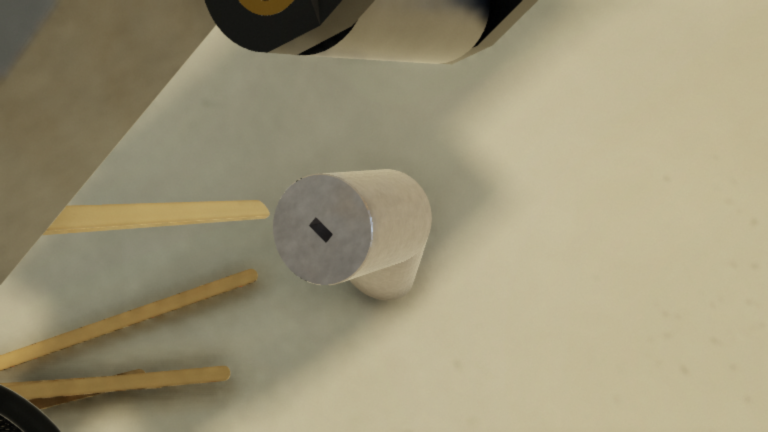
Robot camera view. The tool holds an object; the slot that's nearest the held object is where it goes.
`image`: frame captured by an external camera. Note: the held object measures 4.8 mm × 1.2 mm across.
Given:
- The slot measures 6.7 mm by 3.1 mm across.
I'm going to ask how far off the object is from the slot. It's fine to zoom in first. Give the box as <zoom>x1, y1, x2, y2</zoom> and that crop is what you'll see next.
<zoom>190, 110, 400, 320</zoom>
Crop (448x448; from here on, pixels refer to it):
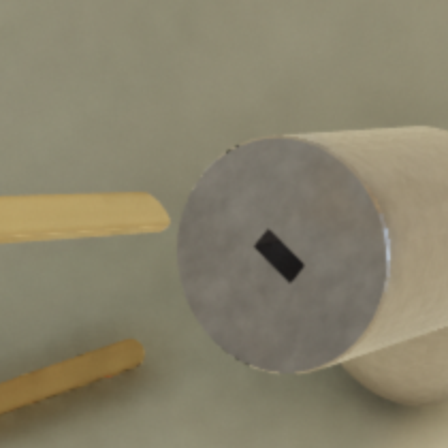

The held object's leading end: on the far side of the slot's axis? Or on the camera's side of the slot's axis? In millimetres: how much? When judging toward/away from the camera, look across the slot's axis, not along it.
far side, 1.4 mm

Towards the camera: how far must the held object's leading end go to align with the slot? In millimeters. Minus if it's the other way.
1.4

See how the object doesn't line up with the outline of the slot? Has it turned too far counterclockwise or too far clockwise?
clockwise

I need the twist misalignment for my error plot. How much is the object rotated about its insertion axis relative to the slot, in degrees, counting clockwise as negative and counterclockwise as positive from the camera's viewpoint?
-8°

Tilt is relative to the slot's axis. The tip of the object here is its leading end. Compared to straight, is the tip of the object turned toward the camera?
No

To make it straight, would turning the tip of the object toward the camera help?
Yes

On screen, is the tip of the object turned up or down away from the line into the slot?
down

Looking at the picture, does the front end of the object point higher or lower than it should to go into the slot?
lower

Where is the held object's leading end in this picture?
(160,211)

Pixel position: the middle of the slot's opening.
(279,255)

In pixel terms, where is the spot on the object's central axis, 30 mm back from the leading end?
(12,218)

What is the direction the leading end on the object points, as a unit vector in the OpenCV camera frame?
[0.33, -0.03, 0.94]

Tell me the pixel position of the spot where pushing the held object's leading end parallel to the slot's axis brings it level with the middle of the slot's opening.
(259,198)

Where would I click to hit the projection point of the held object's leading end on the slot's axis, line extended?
(182,275)
